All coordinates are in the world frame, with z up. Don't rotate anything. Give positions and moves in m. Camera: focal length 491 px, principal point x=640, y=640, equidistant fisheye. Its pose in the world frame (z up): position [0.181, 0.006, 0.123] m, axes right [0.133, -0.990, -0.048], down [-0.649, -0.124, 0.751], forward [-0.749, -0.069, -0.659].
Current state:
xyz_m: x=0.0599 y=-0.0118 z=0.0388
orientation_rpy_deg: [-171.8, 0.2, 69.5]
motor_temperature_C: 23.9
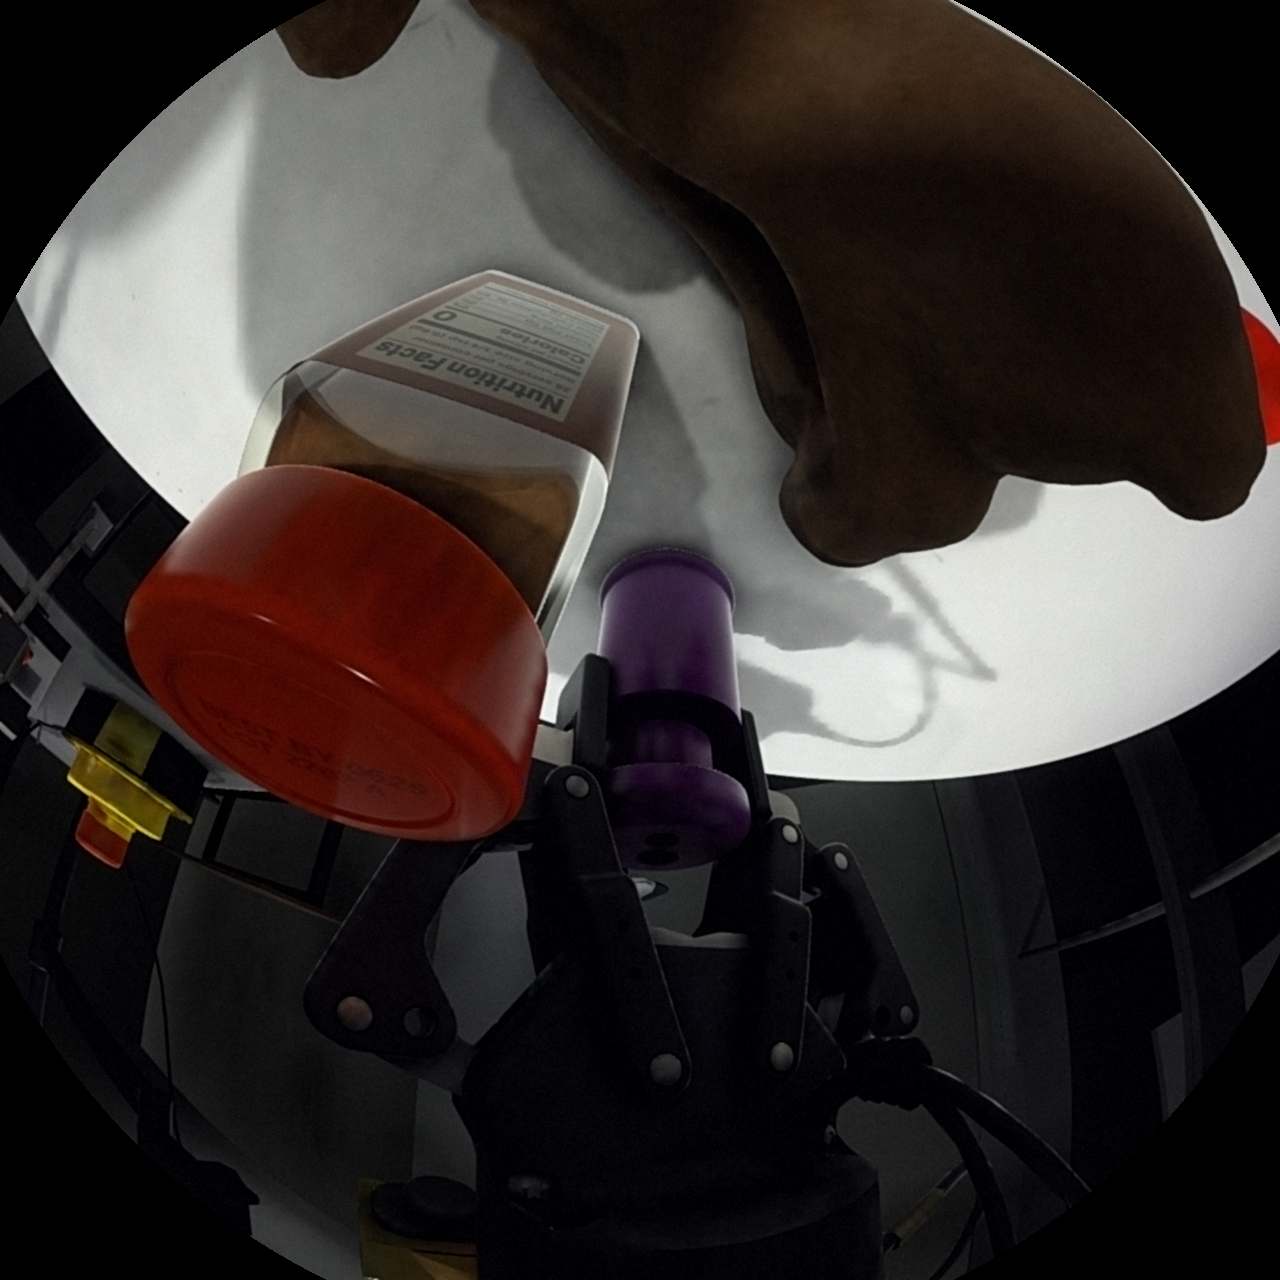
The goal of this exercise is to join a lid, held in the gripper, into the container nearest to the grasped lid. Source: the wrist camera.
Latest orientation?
[-171.8, 0.2, 69.5]

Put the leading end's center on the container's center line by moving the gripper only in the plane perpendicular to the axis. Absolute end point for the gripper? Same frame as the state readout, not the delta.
x=0.0624 y=-0.0131 z=0.0388

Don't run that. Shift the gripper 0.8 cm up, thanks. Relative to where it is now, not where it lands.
x=0.0000 y=0.0000 z=0.0080
